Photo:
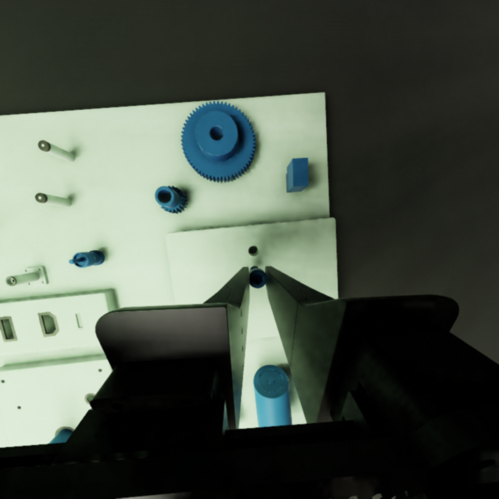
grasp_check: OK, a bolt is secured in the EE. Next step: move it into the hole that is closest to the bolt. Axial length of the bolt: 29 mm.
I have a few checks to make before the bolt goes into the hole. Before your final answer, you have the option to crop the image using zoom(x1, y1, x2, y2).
zoom(190, 220, 290, 320)
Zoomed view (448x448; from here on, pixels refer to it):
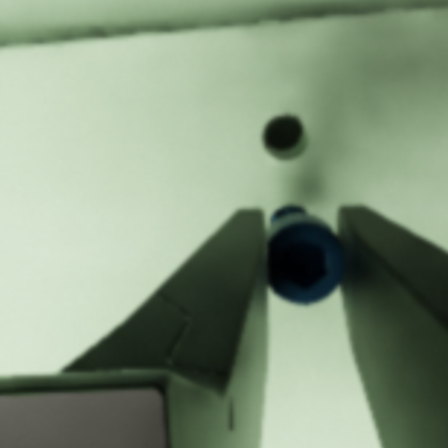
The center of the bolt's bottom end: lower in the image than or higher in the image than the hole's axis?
Lower
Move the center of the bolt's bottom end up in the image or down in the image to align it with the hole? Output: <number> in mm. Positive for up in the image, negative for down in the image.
16.3
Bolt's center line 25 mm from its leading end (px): (301, 258)
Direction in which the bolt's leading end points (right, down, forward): [-0.03, -0.07, 1.00]
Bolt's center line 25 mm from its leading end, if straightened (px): (301, 264)
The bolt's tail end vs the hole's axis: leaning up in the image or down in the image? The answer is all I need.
Up
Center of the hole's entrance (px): (285, 137)
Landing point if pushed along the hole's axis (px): (288, 218)
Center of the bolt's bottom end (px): (290, 225)
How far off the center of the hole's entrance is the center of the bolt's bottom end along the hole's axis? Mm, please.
Hard to tell from nearly end-on: probably 0 to 14 mm. A look from the side would settle it.
